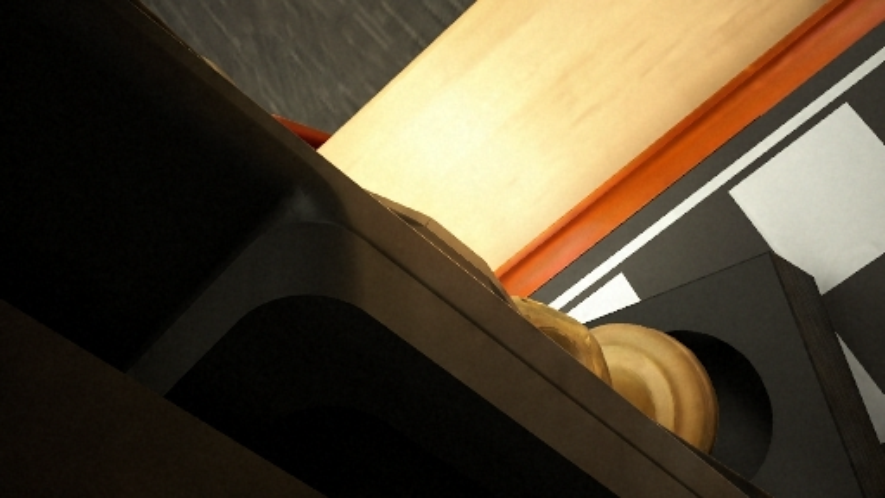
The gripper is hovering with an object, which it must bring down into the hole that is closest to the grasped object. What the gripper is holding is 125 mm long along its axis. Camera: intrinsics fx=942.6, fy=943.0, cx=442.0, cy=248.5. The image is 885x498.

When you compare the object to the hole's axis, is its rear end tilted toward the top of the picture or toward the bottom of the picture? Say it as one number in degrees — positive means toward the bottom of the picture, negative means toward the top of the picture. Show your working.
Leading end at (631, 415)
10 mm back along its center line: (613, 411)
If it were straight, that would be at (612, 414)
The difference has a component of 2.8 px toward the top of the picture
At about 5.11 px/mm, that's 2.8 / 5.11 = 0.5 mm
Its rear end leans asin(0.5 / 10) = 3° that way, so its leading end points toward the bottom of the picture
Final answer: -3
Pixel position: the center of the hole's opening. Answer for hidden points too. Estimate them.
(683, 417)
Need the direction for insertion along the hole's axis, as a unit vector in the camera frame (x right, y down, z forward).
[0.54, 0.16, 0.83]
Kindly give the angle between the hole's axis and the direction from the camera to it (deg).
19
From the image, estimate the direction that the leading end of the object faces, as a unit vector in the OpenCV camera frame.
[0.53, 0.21, 0.82]
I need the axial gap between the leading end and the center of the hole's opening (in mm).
33.1
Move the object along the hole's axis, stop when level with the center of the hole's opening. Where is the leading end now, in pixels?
(684, 416)
